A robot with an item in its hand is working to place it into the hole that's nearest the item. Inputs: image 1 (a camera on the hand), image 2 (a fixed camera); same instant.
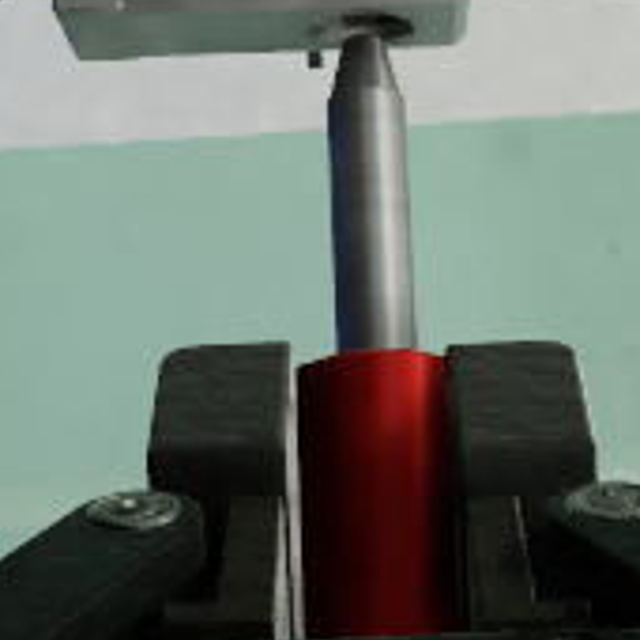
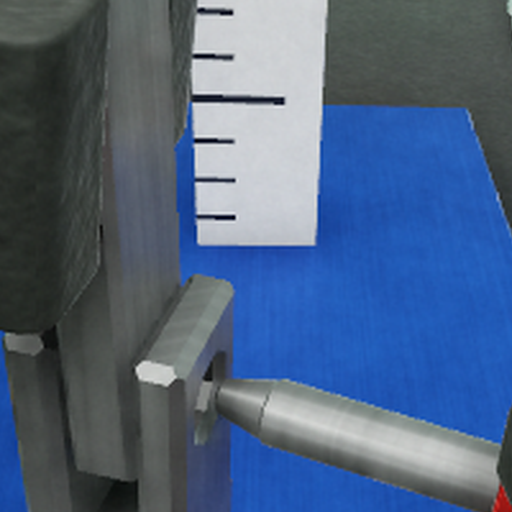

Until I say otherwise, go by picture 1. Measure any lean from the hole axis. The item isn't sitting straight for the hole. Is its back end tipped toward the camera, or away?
Toward

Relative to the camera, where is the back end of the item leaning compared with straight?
Toward the camera

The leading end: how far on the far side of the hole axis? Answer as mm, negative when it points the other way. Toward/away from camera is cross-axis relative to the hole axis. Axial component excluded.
0

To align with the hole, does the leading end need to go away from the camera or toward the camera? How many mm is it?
0 mm

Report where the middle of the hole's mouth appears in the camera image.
(360, 27)

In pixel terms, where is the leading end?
(362, 39)

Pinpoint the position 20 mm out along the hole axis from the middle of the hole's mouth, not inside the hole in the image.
(369, 337)

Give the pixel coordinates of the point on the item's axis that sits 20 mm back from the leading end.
(376, 342)

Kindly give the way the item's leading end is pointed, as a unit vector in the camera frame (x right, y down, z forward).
[-0.04, -0.94, 0.35]

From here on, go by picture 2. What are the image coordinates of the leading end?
(220, 394)

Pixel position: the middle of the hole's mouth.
(209, 396)

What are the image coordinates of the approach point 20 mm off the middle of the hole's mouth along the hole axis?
(475, 459)

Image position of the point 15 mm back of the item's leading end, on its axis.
(413, 454)

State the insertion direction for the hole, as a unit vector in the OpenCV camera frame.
[-0.97, -0.22, 0.10]

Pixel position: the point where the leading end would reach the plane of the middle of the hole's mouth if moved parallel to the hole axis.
(210, 392)

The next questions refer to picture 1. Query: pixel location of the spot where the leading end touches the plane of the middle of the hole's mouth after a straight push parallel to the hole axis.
(362, 28)
